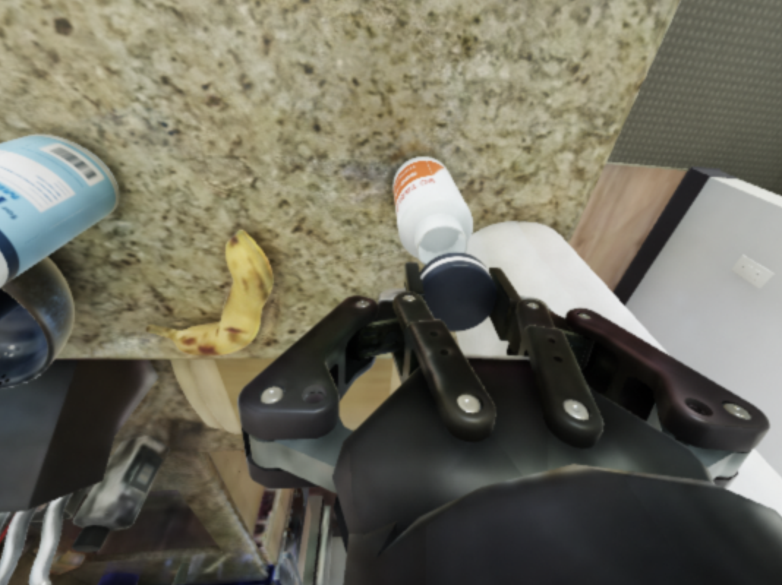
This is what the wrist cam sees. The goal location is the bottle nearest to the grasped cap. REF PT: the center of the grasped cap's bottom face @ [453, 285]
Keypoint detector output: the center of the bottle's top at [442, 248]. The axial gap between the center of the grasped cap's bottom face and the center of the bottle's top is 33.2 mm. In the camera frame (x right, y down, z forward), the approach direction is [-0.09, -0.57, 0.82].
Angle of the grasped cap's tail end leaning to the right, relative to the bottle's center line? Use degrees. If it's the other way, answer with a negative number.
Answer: -1
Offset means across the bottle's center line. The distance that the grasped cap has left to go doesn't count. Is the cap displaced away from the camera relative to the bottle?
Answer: Yes
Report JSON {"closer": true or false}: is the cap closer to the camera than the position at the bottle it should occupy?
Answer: {"closer": false}
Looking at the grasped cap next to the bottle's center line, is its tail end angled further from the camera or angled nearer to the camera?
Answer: nearer
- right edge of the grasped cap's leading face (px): [489, 274]
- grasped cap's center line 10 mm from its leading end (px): [456, 295]
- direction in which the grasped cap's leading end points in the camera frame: [-0.02, -0.44, 0.90]
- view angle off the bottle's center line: 35°
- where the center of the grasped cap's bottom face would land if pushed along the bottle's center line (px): [442, 251]
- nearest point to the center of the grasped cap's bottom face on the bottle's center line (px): [453, 282]
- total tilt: 10°
